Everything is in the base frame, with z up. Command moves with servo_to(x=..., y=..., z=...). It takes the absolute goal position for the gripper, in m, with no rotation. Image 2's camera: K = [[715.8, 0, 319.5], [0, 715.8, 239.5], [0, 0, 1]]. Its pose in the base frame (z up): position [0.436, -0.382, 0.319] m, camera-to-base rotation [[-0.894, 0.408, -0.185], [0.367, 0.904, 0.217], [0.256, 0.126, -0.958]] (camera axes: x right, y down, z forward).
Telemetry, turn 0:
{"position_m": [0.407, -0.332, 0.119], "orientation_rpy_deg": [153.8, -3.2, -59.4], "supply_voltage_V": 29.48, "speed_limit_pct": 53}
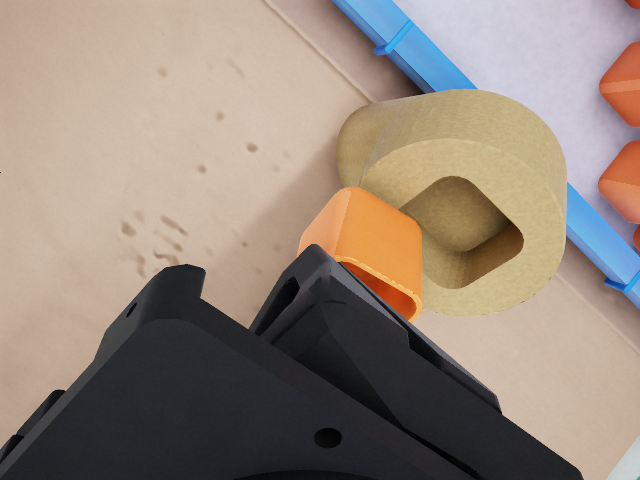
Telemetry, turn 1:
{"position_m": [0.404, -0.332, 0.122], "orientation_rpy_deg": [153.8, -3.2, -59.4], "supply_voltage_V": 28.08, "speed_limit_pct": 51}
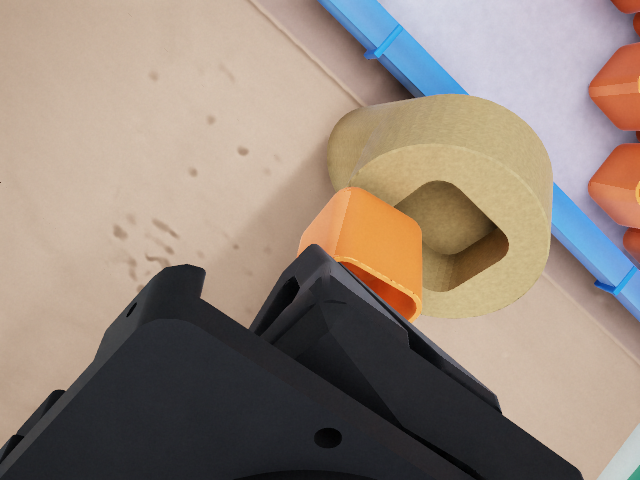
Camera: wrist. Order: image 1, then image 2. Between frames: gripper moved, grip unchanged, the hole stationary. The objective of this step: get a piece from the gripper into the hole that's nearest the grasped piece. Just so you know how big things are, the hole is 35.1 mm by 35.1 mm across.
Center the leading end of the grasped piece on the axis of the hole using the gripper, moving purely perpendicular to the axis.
servo_to(x=0.386, y=-0.322, z=0.134)

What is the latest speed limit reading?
51%
